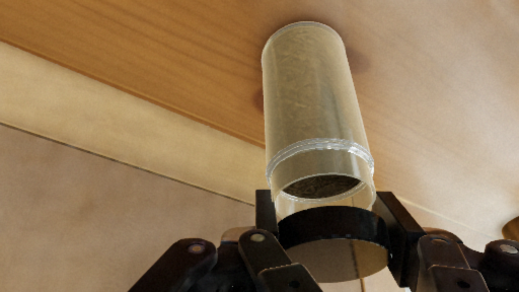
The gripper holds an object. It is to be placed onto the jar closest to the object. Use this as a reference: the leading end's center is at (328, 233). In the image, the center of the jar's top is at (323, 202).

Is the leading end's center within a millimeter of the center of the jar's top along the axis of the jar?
no

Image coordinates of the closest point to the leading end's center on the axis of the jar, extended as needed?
(326, 220)

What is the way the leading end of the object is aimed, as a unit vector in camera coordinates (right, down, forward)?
[0.00, -0.79, 0.62]

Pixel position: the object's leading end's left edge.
(272, 238)

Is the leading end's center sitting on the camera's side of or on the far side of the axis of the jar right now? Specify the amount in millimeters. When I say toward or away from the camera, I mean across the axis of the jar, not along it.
far side, 11.2 mm

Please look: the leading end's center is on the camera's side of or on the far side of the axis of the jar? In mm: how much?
far side, 11.2 mm

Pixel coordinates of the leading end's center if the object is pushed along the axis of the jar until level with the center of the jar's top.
(325, 215)

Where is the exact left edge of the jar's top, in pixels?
(271, 208)

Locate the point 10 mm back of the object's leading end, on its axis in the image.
(330, 257)

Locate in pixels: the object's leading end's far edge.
(331, 255)

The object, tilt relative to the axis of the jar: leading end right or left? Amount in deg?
right, 1.3°
